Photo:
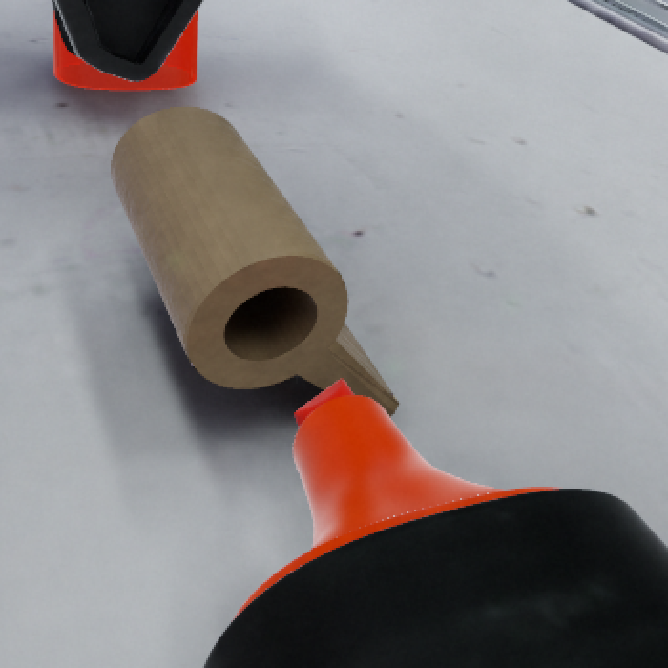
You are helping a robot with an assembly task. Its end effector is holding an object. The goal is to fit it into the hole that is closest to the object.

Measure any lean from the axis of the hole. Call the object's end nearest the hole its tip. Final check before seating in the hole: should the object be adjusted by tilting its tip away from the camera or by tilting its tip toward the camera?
It should be adjusted by tilting its tip 15° toward the camera.

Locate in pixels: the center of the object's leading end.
[320, 396]

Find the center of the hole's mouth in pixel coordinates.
[272, 324]

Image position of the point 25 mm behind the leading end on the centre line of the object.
[433, 598]

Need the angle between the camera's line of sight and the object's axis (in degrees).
34°

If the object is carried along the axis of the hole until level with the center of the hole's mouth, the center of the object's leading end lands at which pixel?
[270, 311]
